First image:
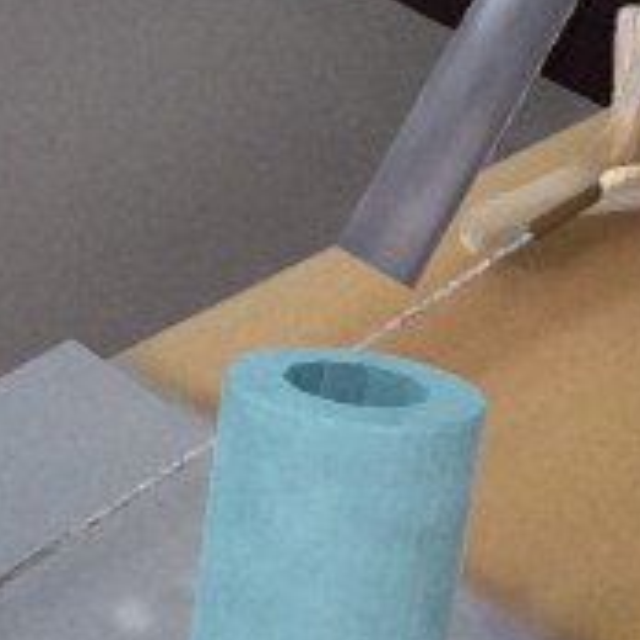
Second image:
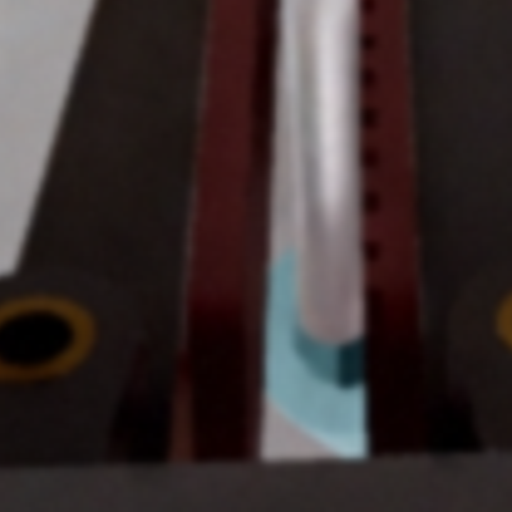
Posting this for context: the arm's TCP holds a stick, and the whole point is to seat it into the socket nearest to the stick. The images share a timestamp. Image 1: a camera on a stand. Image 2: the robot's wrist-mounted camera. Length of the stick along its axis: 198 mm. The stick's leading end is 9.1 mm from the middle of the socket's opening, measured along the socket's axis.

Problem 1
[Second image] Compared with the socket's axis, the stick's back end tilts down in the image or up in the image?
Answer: up
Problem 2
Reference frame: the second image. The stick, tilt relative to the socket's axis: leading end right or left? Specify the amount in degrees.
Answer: 8.0 degrees left
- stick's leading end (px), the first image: (374, 269)
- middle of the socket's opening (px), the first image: (357, 383)
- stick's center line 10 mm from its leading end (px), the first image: (439, 154)
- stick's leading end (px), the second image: (334, 313)
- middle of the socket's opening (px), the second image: (348, 328)
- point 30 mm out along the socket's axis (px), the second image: (290, 271)
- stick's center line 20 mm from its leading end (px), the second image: (330, 192)
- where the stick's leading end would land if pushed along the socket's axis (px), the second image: (350, 329)
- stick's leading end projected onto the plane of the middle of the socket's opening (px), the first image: (357, 384)
